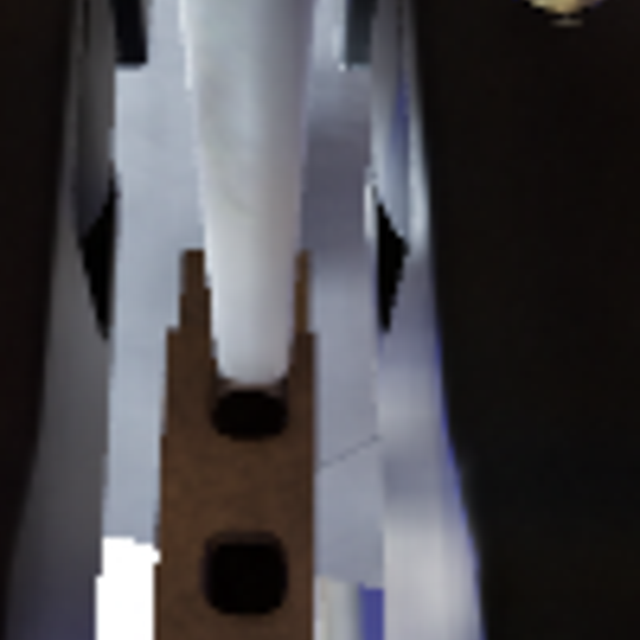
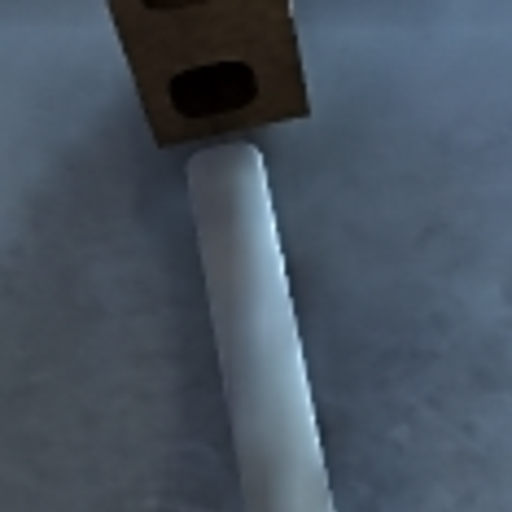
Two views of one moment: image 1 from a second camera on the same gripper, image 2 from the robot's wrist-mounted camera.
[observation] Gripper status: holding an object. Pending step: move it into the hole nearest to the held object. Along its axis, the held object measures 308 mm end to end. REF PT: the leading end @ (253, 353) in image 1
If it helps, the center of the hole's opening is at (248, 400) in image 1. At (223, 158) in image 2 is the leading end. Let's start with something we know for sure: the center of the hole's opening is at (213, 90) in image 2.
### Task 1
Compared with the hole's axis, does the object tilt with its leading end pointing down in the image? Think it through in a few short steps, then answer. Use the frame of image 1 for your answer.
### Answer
Leading end at (253, 353)
50 mm back along its center line: (251, 240)
If it were straight, that would be at (251, 283)
The difference has a component of 43.2 px up in the image
At about 8.29 px/mm, that's 43.2 / 8.29 = 5.2 mm
Its tail end leans asin(5.2 / 50) = 6° that way, so its leading end points down in the image
Answer: Yes

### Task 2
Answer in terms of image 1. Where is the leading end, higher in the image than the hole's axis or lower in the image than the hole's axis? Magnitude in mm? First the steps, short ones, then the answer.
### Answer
Leading end at (253, 353), hole at (248, 400)
Gap along the axis ≈ 10.2 mm
Pushed straight in, it lands at (253, 364)
Its miss has a component of 35.6 px up in the image
Scale that way ≈ 6.76 px/mm
Offset = 35.6 / 6.76 = 5.3 mm
Answer: Higher, 5.3 mm
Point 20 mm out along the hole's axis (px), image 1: (247, 380)
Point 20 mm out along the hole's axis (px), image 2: (229, 181)
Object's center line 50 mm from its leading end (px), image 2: (279, 445)
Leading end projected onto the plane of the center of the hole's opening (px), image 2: (214, 113)

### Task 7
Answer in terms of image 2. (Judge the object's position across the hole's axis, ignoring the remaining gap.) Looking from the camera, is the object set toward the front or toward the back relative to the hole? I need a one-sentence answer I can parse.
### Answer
It is set toward the back.
